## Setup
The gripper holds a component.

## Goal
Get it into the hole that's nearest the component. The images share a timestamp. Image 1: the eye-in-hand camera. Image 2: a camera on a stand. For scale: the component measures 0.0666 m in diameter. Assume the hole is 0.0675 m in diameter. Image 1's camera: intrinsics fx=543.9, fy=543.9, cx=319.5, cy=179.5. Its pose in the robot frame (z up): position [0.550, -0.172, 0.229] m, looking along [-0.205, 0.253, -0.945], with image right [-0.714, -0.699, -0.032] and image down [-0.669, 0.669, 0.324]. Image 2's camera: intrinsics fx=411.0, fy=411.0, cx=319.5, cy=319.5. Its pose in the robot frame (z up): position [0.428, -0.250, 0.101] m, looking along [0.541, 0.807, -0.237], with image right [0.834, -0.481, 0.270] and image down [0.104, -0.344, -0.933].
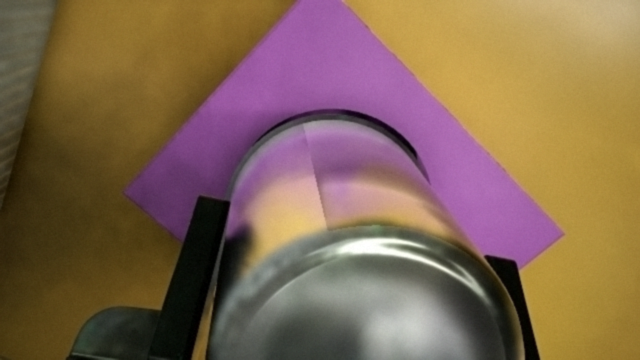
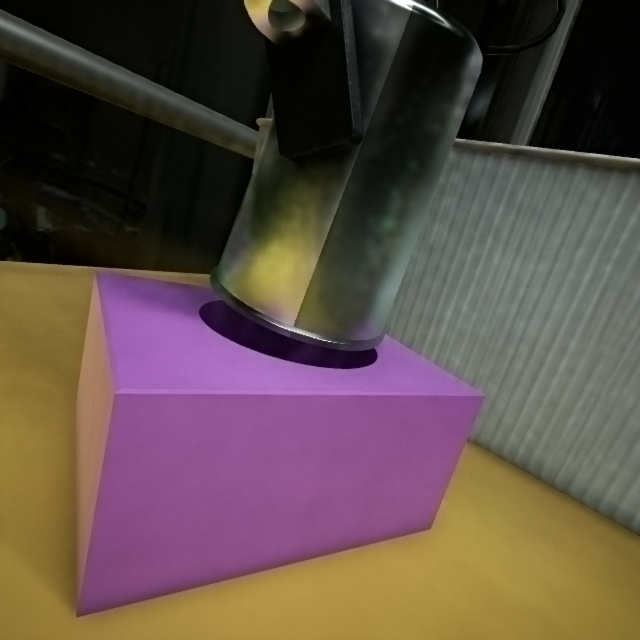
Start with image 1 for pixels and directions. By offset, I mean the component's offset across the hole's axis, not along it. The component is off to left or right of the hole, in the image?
Left
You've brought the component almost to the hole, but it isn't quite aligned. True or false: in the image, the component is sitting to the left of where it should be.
True
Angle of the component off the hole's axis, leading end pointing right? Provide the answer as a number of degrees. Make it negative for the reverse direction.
-5
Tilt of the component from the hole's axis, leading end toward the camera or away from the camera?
Away
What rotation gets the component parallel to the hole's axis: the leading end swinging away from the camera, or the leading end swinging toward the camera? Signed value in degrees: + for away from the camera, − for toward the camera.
-7
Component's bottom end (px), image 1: (328, 218)
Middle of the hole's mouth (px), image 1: (331, 207)
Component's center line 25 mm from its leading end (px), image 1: (335, 244)
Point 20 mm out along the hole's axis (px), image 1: (331, 231)
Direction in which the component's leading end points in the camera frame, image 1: [-0.05, -0.22, 0.97]
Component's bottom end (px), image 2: (299, 302)
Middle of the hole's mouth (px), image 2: (291, 329)
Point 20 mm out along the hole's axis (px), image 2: (304, 278)
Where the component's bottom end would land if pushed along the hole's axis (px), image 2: (292, 329)
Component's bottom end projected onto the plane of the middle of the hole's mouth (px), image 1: (329, 206)
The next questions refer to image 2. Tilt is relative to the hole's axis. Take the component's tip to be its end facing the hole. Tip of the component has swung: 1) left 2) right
1
